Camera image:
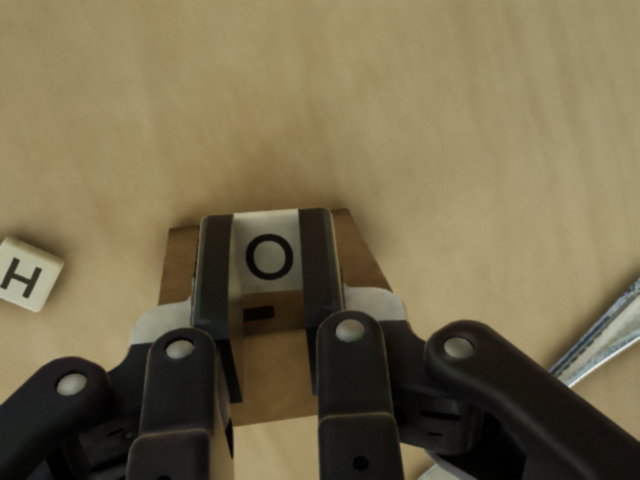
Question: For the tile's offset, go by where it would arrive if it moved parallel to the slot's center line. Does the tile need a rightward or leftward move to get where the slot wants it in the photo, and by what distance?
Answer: Leftward, 10.5 mm
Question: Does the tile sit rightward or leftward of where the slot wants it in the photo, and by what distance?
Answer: Rightward, 10.5 mm
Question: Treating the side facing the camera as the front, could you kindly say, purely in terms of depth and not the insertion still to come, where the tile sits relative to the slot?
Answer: Behind it
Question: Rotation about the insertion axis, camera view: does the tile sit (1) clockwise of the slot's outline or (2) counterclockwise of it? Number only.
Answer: 1
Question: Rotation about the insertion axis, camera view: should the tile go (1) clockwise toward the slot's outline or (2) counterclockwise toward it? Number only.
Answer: 2
